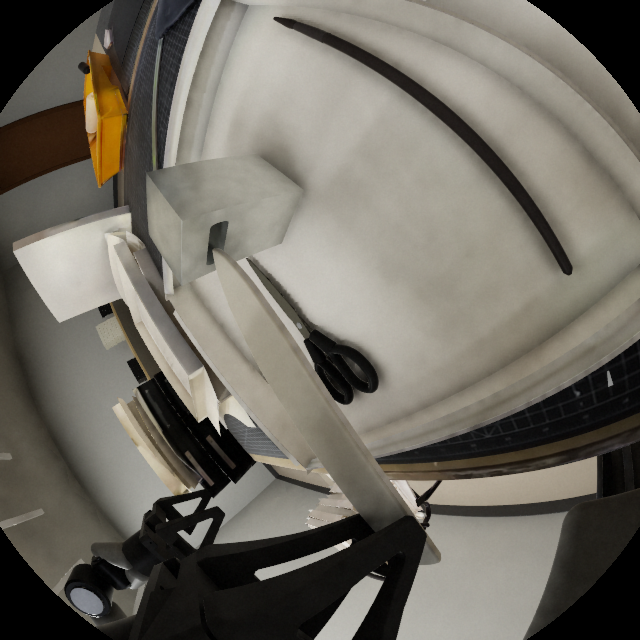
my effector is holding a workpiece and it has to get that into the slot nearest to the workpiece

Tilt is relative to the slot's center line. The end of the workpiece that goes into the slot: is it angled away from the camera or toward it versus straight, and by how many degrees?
Away from the camera, 2°
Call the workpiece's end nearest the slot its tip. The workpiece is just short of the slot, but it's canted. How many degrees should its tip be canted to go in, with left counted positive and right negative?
+10°
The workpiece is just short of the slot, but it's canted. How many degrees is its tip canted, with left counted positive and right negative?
-10°
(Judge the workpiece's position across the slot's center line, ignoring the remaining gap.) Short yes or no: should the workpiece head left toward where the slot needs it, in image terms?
No
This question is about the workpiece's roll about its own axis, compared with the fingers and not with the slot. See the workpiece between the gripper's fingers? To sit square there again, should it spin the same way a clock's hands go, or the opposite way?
It should spin the opposite way to a clock's hands, by 14°.
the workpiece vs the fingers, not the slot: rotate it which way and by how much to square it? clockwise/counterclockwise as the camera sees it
counterclockwise, 14°
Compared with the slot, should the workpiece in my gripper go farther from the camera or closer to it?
It should go closer to the camera.
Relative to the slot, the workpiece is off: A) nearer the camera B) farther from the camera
B
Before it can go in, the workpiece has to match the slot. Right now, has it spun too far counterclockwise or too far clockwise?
clockwise
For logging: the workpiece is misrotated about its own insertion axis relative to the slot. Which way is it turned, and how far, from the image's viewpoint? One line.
clockwise 15 degrees
